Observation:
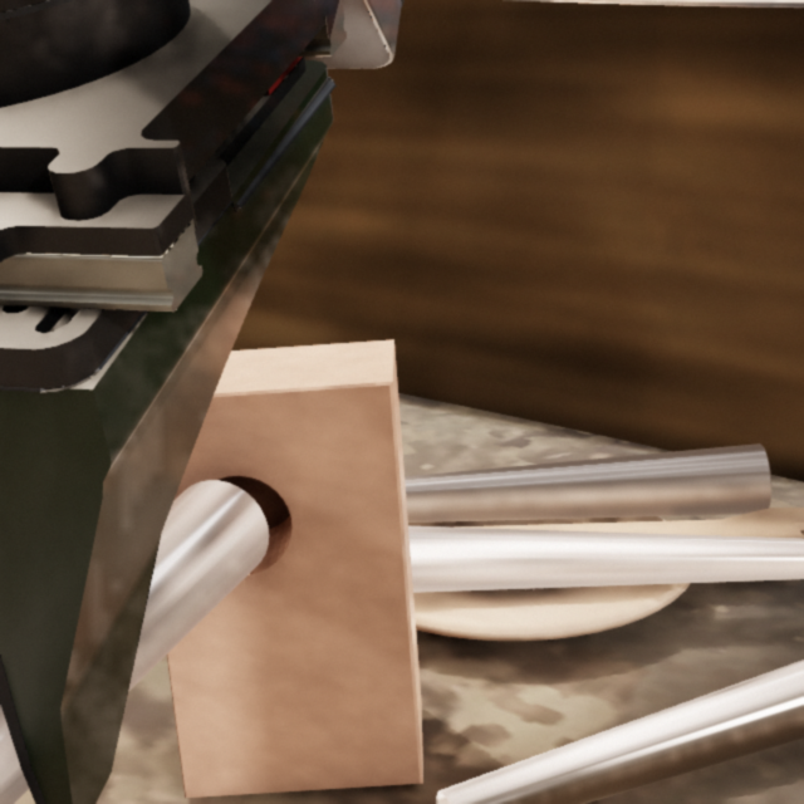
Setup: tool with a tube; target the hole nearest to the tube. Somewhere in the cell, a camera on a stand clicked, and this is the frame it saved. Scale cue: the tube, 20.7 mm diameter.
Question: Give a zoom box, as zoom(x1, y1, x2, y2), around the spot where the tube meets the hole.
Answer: zoom(80, 400, 360, 680)
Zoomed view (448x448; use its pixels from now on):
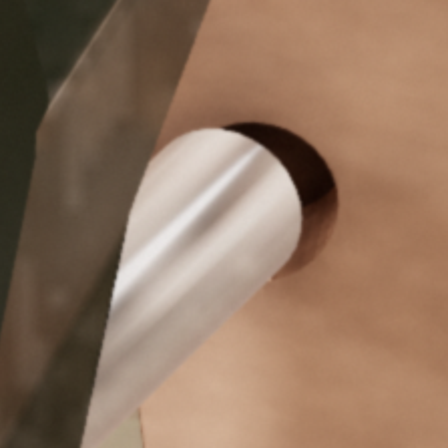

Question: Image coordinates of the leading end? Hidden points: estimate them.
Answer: (224, 206)

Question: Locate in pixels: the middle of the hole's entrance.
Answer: (253, 202)

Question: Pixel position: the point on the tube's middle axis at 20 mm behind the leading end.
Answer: (157, 271)

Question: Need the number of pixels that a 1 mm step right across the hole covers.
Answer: 7.9

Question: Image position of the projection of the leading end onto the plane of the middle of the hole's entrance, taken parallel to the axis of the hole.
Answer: (229, 191)

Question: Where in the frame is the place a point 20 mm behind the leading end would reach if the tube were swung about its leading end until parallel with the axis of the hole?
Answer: (202, 268)

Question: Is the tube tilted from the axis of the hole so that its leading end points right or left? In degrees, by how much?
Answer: 14° right

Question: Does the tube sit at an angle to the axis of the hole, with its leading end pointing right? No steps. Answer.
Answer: yes

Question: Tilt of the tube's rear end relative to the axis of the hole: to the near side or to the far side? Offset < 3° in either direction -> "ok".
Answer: far side

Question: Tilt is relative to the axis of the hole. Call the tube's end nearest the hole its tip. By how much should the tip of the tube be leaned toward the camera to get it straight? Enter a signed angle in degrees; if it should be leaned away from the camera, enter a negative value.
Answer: -7°

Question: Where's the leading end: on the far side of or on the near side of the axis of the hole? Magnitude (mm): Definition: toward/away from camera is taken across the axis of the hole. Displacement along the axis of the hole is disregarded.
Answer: 0.5 mm to the near side

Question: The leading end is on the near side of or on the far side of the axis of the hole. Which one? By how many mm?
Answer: 0.5 mm to the near side
